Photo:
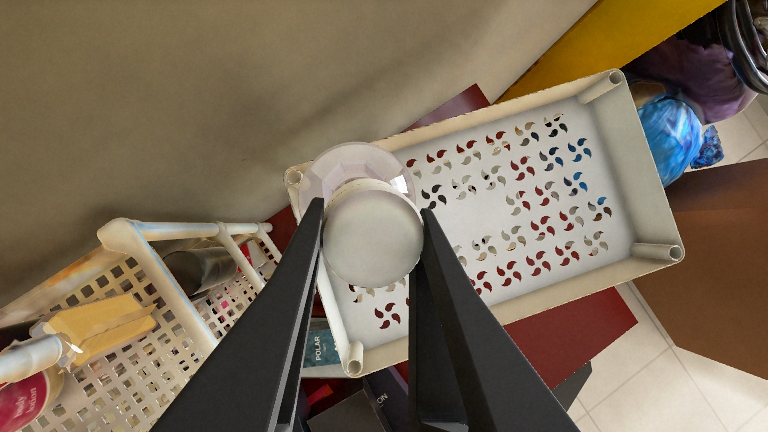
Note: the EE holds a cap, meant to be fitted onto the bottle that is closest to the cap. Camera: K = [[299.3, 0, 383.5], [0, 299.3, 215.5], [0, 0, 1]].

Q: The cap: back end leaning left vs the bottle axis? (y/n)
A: no
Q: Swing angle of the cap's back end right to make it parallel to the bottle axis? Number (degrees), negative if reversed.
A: -3.5
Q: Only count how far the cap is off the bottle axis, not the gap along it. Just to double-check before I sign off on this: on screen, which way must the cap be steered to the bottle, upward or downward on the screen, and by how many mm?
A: Upward, 12 mm
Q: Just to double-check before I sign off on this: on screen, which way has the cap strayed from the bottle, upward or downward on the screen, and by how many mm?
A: Downward, 12 mm
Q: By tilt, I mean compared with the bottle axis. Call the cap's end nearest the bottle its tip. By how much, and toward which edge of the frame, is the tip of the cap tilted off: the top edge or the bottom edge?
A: 12.8° toward the top edge
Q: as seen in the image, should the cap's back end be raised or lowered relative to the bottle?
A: it should be raised.
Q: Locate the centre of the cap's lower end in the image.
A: [367, 222]
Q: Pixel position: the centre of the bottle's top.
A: [355, 192]
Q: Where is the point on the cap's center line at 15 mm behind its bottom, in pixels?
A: [370, 231]
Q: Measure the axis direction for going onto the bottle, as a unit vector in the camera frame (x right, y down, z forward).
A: [-0.07, 0.05, 1.00]
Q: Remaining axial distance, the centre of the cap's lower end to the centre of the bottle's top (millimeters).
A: Can't tell exactly when looking along the axis: roughly 1 to 14 mm. A side view would settle it.
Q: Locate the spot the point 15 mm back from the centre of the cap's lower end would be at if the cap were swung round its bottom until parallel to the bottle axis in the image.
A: [367, 220]
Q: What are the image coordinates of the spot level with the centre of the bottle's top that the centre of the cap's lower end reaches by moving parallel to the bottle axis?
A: [367, 222]
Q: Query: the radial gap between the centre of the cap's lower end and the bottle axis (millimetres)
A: 13
